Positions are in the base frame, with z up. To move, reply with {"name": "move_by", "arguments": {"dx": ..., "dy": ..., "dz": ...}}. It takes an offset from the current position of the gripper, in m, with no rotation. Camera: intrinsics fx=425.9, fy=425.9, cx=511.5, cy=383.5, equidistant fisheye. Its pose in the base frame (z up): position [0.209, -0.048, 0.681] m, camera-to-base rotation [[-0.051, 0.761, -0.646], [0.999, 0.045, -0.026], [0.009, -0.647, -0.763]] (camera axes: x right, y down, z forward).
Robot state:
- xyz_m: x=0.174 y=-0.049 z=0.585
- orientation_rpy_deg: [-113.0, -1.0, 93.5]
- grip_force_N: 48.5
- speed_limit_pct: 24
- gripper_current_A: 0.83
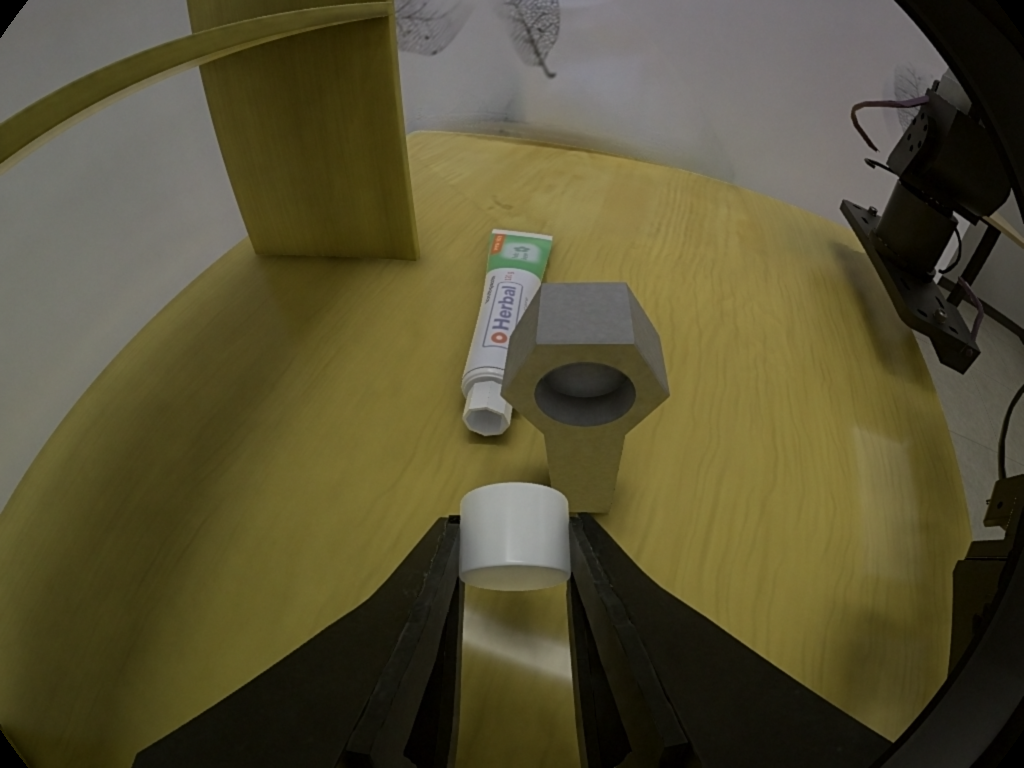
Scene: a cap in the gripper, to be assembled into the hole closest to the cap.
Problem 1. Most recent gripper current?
0.83 A
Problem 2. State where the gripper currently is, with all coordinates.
x=0.174 y=-0.049 z=0.585
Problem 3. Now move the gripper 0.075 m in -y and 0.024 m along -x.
{"name": "move_by", "arguments": {"dx": -0.024, "dy": -0.075, "dz": 0.000}}
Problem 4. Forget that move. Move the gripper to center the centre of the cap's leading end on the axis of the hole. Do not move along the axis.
{"name": "move_by", "arguments": {"dx": 0.001, "dy": 0.015, "dz": 0.007}}
